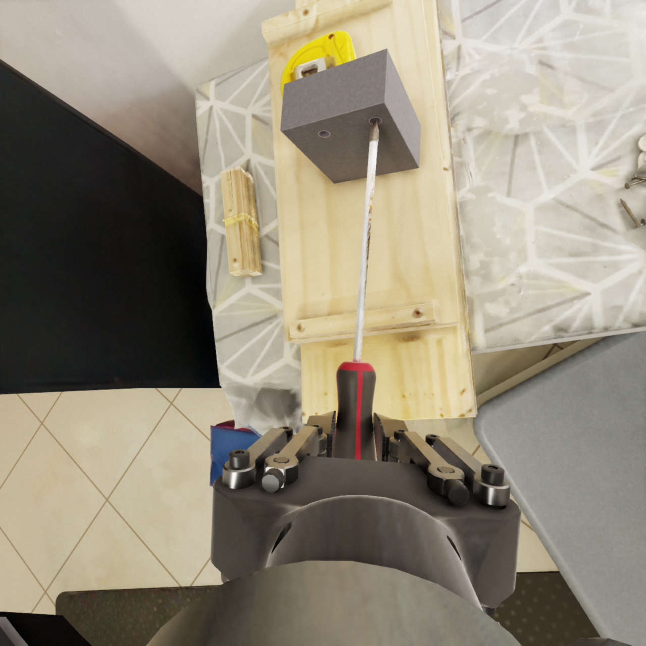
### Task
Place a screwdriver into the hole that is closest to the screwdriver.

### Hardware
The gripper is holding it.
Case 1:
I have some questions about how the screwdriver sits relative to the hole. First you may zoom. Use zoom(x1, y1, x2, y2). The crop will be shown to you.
zoom(330, 80, 430, 180)
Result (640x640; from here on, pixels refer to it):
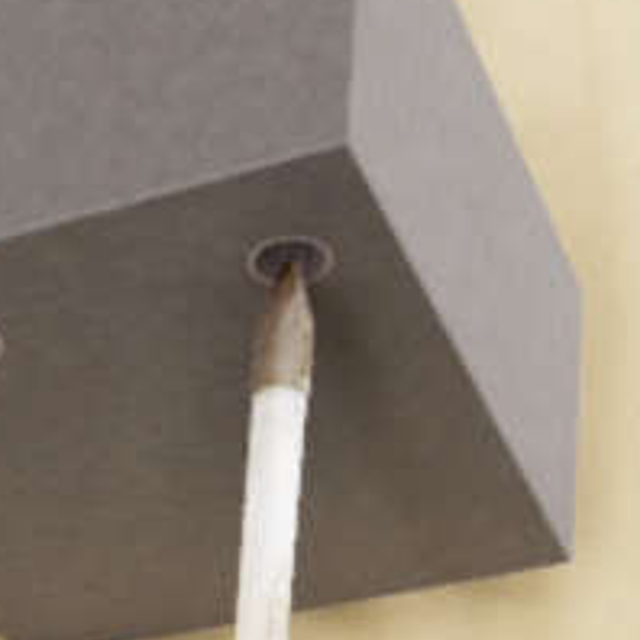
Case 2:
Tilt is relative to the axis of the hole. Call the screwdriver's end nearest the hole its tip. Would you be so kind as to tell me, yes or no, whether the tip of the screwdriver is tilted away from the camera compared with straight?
No
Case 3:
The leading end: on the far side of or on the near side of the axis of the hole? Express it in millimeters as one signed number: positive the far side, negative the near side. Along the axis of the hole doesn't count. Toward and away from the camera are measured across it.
0
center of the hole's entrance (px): [289, 261]
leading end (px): [289, 265]
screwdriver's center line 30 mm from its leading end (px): [272, 580]
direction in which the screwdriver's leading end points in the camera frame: [0.05, -1.00, 0.03]
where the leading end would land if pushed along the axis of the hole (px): [289, 258]
